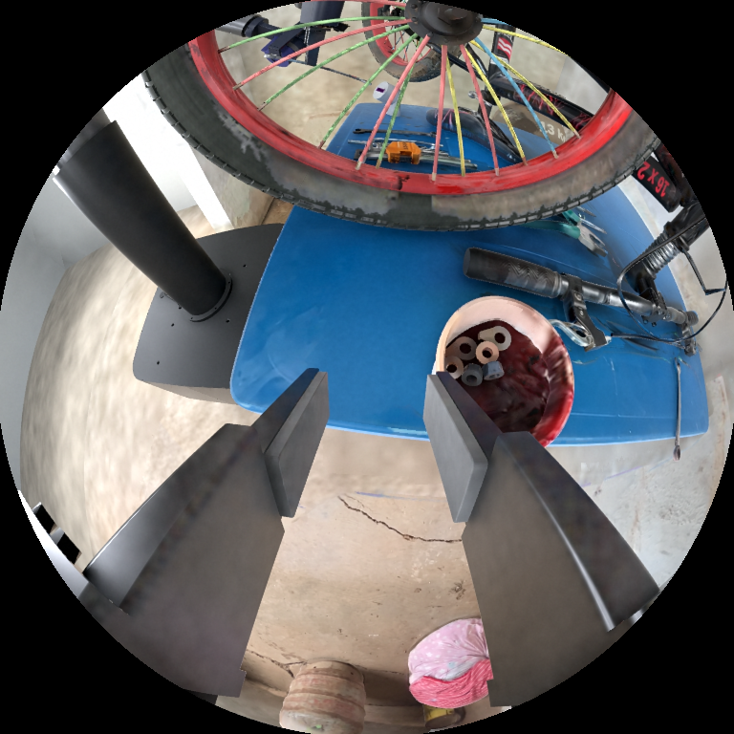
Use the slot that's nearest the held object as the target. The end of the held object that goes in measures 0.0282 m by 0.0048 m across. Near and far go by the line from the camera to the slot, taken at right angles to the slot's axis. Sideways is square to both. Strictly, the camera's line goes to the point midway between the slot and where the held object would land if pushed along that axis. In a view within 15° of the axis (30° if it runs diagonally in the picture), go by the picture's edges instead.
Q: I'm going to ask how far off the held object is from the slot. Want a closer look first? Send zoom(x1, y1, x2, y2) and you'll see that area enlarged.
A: zoom(310, 40, 410, 140)
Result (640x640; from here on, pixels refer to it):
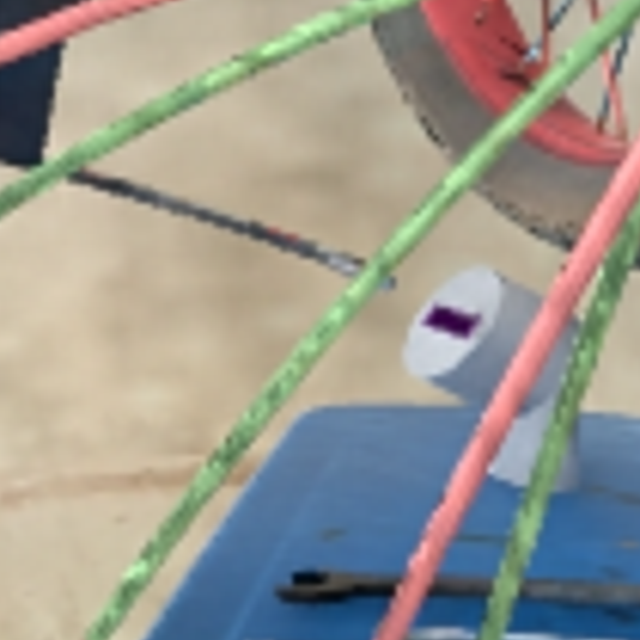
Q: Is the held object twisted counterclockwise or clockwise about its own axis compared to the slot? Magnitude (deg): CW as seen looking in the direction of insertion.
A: Can't tell exactly from this view: somewhere between 30.0° clockwise and 9.0° counterclockwise. A closer look or another angle would help.
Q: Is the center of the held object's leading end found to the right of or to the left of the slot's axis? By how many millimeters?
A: Hard to tell from this view: somewhere between 5 mm left and 6 mm right. A closer look or another angle would help.
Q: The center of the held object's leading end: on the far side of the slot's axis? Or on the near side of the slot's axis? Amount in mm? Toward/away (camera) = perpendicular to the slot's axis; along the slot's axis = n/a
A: Hard to tell from this view: probably between 8 mm to the near side and 13 mm to the far side. I'd look again from closer, or from another side.
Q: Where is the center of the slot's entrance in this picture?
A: (450,321)
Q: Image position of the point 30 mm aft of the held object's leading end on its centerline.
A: (312,251)
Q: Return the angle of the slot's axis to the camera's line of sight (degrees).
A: 63.6°
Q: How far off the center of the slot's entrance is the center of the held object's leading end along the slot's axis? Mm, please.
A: 30 mm
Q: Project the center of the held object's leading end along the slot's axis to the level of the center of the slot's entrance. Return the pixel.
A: (455,313)
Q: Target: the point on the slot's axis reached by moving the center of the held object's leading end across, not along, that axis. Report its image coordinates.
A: (382,287)
